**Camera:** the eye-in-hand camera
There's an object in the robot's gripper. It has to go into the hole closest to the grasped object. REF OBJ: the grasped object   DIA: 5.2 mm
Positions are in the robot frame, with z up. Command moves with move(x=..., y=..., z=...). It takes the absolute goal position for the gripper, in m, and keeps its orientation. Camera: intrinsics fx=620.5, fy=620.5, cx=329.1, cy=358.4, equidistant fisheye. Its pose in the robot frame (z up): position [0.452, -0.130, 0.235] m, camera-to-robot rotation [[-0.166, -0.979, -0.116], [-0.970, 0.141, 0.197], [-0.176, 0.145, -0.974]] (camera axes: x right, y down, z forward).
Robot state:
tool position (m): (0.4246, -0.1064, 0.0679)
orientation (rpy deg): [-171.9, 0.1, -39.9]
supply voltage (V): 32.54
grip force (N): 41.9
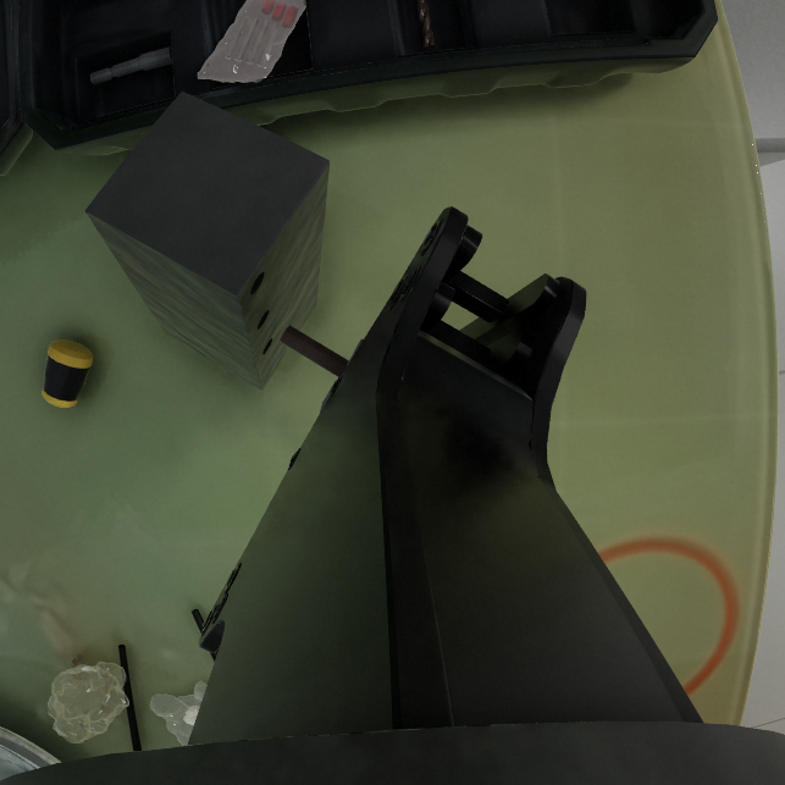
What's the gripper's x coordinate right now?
0.4246 m

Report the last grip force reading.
41.9 N
